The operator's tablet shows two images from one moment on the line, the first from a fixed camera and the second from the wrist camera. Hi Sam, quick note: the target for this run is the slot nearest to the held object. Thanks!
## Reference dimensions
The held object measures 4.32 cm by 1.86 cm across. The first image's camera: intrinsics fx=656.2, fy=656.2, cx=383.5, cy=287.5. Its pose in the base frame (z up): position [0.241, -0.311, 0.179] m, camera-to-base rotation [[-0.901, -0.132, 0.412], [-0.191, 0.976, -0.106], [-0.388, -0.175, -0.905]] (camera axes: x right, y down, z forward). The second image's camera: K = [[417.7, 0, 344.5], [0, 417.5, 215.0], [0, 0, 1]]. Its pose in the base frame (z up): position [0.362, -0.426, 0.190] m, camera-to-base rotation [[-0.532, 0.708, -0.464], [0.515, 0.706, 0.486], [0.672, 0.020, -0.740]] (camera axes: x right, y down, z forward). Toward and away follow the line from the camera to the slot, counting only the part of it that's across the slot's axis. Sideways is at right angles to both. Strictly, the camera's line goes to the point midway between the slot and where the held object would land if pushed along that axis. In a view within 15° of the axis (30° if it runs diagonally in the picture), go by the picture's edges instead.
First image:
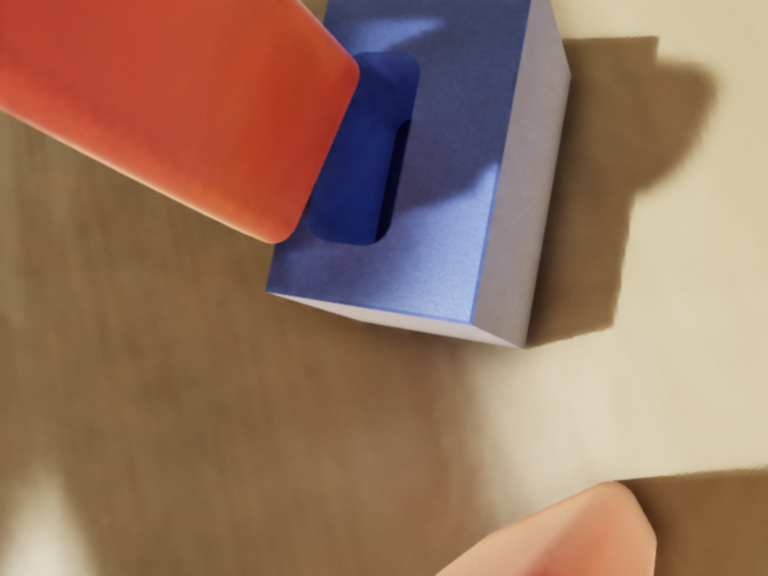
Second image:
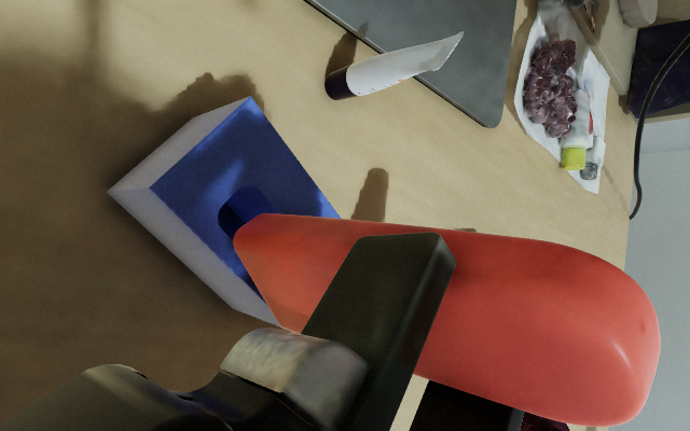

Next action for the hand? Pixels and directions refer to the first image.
Twist the held object 13° counterclockwise, as seen from its back end. Shift the held object 9.3 mm up in the image and 6.4 mm closer to the camera. Then guide it straight in.

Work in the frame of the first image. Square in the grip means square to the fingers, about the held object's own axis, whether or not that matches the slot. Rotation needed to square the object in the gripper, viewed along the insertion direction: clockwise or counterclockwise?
Counterclockwise

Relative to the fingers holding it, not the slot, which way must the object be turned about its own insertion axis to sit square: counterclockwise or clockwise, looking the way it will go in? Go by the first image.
Counterclockwise
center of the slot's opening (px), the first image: (363, 146)
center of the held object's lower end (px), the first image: (293, 145)
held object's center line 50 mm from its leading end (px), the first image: (117, 13)
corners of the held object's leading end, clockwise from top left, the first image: (300, 45), (369, 61), (287, 251), (222, 224)
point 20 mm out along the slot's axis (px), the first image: (321, 108)
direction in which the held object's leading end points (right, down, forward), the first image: [0.39, 0.19, 0.90]
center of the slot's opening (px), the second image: (269, 240)
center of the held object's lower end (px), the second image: (276, 272)
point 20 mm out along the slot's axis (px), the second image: (300, 243)
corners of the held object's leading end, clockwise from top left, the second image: (226, 236), (268, 207), (319, 302), (285, 335)
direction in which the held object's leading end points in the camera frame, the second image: [-0.66, -0.01, 0.75]
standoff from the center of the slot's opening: 11.7 mm
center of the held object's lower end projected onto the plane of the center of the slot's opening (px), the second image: (259, 268)
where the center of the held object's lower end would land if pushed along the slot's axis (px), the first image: (319, 163)
